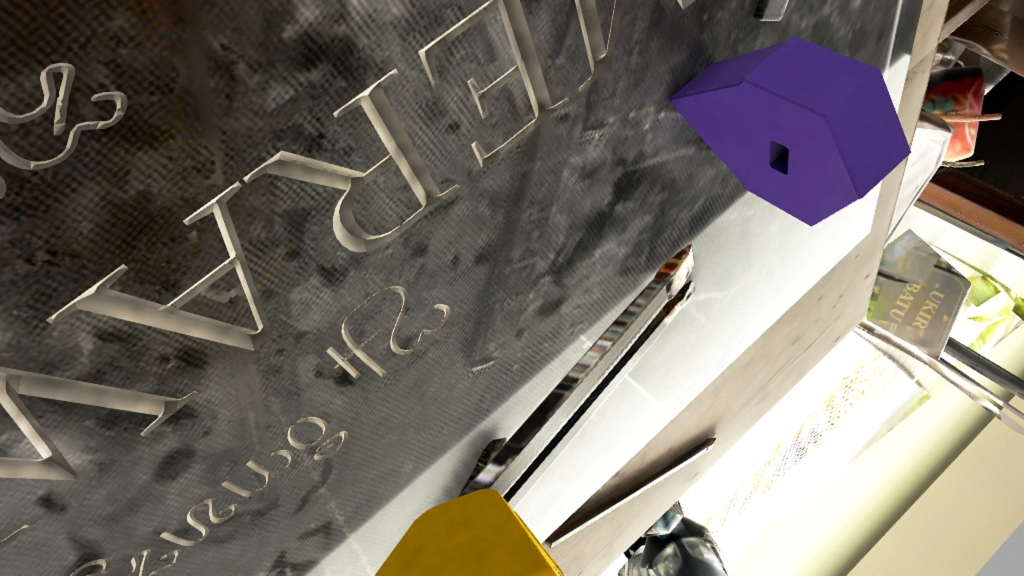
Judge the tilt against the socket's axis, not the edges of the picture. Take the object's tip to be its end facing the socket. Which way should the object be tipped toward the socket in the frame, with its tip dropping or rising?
dropping
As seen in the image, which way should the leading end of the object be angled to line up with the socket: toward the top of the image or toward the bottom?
bottom
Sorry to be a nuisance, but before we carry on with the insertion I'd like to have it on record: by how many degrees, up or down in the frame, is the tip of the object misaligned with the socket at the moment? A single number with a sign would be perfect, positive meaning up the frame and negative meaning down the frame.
+6°
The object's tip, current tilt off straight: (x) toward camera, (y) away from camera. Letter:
y
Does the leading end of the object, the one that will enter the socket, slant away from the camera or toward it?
away
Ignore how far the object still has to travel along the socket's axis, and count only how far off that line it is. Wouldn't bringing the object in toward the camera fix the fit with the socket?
No
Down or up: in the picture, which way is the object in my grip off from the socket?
down
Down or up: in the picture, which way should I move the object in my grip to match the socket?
up
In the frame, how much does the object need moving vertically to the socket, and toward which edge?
3.1 mm, toward the top edge
